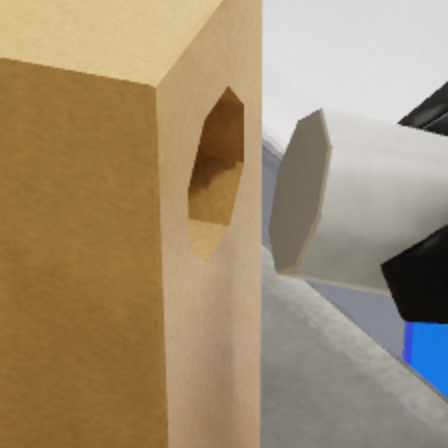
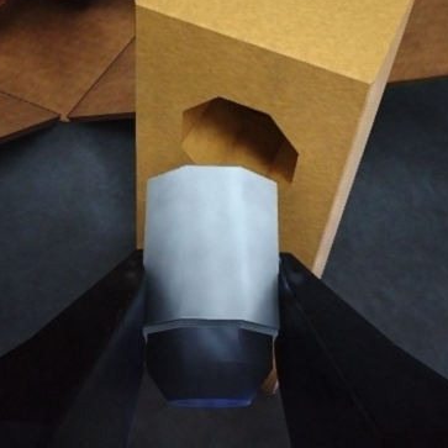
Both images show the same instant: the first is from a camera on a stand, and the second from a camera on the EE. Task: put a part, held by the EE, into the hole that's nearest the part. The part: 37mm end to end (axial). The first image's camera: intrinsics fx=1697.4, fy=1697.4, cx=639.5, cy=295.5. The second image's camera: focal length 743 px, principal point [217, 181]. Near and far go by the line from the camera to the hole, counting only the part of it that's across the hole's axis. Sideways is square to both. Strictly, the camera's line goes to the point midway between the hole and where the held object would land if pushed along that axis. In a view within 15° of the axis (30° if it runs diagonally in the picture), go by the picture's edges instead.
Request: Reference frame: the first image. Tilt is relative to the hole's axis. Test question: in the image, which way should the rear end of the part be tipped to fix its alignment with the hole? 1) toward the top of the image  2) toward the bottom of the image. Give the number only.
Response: 1
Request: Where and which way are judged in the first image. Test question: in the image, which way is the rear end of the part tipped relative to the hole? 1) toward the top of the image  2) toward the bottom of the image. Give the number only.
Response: 2
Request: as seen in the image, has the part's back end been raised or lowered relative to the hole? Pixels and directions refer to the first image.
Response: it's been lowered.
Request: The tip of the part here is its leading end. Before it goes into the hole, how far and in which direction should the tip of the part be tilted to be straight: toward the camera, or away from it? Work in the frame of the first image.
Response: 30° away from the camera
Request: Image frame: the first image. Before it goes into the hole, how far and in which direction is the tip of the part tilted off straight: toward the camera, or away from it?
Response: 30° toward the camera
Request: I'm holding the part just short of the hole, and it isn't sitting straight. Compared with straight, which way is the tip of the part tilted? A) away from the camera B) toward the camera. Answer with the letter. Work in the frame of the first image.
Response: B
